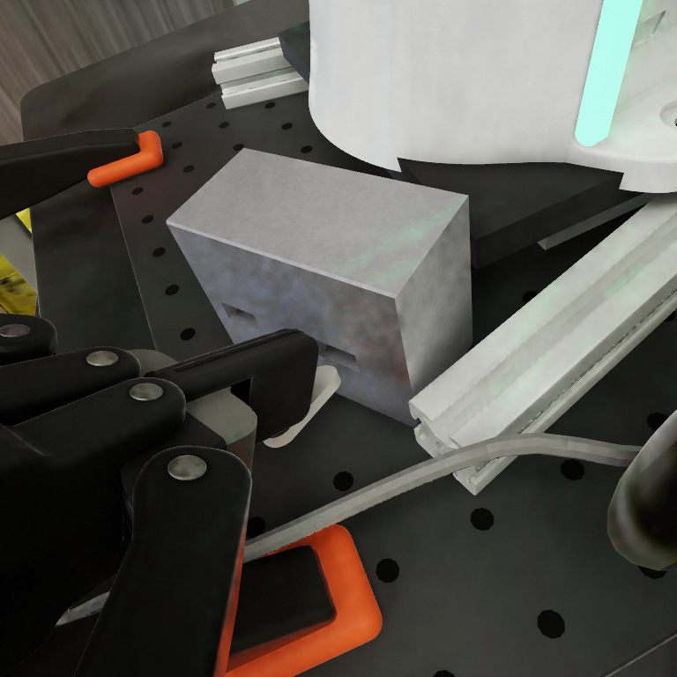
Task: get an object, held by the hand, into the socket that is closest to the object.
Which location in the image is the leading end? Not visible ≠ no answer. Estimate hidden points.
[332, 370]

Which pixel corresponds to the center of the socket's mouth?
[336, 355]

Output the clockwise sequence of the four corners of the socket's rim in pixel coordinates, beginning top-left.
[313, 338], [354, 355], [360, 372], [319, 355]

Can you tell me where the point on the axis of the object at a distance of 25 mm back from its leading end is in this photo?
[267, 440]

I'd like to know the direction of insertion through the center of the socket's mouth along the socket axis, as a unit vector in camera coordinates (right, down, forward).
[0.54, -0.72, 0.44]

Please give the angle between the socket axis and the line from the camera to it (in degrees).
65°

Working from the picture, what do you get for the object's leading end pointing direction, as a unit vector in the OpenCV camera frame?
[0.58, -0.60, 0.55]

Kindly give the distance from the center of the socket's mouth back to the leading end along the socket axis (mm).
4.7 mm

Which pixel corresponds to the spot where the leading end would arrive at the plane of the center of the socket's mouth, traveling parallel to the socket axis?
[342, 356]

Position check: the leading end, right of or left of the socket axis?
Right

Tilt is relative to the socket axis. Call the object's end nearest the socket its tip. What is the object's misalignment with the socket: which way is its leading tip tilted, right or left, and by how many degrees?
Right, 6 degrees

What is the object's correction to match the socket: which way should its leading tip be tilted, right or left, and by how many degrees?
Left, 6 degrees

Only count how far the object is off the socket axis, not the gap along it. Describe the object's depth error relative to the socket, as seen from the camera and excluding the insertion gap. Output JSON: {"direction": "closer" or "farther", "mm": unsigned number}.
{"direction": "closer", "mm": 1.6}

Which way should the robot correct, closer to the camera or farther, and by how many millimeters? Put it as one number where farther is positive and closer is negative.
+1.6 mm

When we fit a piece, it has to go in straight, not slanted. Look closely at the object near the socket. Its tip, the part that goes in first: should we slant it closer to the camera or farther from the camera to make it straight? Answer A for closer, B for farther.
A

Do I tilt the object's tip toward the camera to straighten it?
Yes.

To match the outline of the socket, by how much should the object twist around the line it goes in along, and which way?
Clockwise, 15°.

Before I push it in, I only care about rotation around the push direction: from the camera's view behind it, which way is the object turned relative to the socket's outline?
Counterclockwise
